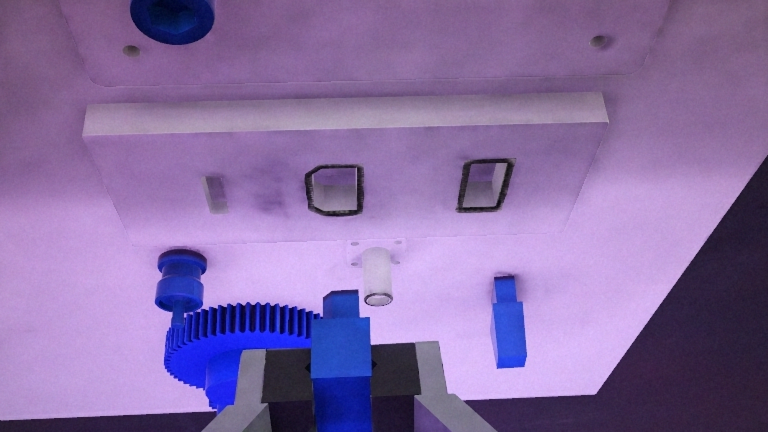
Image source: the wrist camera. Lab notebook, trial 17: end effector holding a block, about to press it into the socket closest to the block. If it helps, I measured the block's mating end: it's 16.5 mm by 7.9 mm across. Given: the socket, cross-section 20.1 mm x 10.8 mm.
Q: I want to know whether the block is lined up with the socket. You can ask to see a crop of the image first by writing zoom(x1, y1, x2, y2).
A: zoom(100, 2, 530, 432)
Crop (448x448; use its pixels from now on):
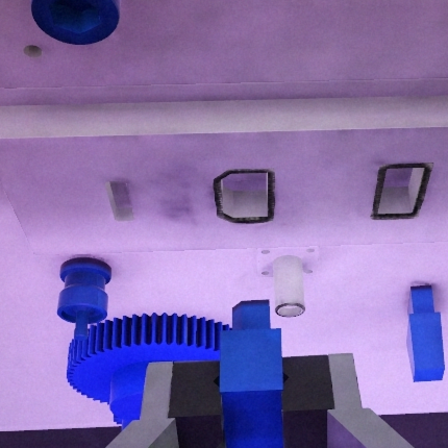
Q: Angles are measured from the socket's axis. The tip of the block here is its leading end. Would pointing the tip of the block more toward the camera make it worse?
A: No
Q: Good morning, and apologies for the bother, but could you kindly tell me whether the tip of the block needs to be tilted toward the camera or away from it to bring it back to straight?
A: Toward
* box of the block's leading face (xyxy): [232, 299, 270, 352]
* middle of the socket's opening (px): (244, 197)
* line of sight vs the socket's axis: 57.0°
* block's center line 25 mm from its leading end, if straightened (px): (255, 440)
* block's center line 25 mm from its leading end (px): (254, 421)
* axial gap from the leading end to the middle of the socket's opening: 33.0 mm
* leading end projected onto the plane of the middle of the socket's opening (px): (247, 197)
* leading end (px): (251, 326)
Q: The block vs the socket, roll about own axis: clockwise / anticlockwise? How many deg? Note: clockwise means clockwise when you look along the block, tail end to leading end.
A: anticlockwise, 0.8°
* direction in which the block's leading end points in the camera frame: [-0.05, -0.65, 0.76]
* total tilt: 18.3°
